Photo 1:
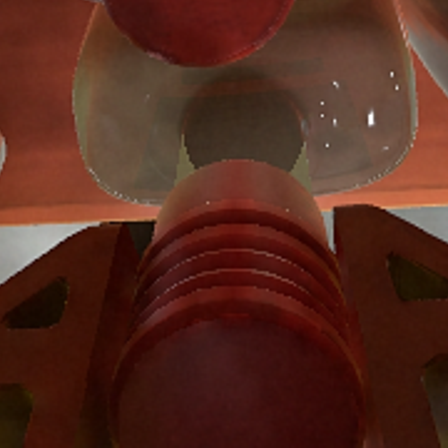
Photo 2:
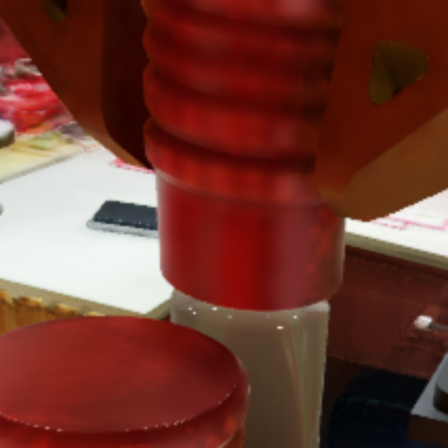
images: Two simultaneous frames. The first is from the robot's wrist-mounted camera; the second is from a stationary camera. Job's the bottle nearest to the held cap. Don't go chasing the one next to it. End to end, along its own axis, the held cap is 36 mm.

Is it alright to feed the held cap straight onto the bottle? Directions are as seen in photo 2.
Yes. It's lined up and straight, so push it straight on.
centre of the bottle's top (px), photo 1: (242, 225)
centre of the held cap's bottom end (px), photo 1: (240, 238)
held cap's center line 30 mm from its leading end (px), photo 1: (237, 382)
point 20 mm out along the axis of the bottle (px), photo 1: (240, 313)
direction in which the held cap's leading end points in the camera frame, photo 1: [0.05, -0.20, 0.98]
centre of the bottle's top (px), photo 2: (252, 300)
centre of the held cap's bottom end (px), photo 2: (254, 275)
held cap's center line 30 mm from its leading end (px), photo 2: (257, 16)
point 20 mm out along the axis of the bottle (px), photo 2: (257, 142)
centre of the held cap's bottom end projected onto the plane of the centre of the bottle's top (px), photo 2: (253, 301)
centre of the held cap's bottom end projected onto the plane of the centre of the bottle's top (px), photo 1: (240, 224)
